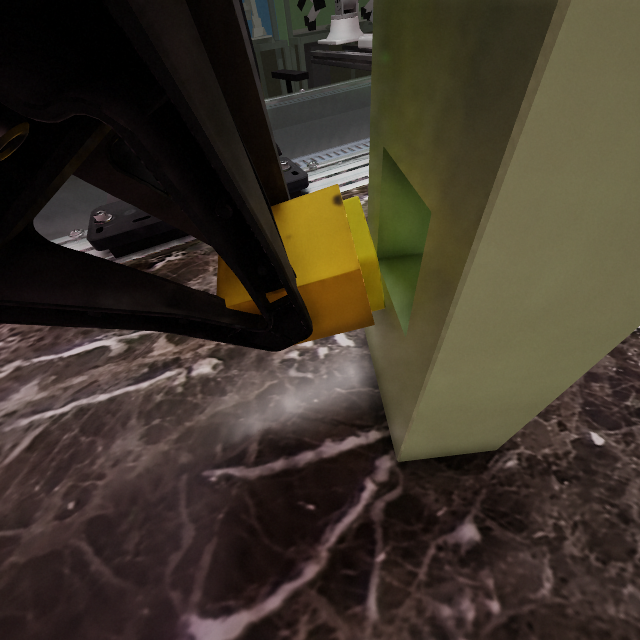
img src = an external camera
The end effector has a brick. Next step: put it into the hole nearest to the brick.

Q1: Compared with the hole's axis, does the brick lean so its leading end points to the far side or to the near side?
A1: near side

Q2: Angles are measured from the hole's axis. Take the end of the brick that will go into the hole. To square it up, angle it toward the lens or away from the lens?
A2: Away from the lens
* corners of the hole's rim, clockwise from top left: (383, 145), (431, 212), (405, 338), (376, 259)
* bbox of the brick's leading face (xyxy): [357, 190, 386, 311]
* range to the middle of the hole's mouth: 8.1 cm
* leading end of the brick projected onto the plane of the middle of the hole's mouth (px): (386, 252)
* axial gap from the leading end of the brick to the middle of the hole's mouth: 4.3 mm

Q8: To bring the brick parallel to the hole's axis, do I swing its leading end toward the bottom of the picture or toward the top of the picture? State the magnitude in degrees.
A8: 9 degrees down

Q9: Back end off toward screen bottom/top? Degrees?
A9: Toward screen bottom, 9°
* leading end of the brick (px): (372, 254)

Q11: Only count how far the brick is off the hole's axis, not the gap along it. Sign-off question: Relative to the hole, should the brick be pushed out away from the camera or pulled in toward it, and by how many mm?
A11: In toward the camera, 9.7 mm

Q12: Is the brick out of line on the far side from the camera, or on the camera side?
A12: On the far side from the camera, 9.7 mm.

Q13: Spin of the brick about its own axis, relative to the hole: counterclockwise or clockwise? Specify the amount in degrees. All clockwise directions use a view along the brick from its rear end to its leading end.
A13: 14 degrees clockwise

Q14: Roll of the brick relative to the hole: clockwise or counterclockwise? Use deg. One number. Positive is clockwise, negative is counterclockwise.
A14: 14
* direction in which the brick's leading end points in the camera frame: [0.95, -0.25, -0.18]
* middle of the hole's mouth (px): (394, 243)
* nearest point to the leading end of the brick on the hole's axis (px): (378, 245)
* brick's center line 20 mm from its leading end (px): (310, 272)

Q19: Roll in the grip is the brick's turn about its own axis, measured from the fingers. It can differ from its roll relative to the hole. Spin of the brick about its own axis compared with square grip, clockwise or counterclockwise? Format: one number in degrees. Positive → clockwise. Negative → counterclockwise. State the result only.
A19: 13
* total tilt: 12 degrees
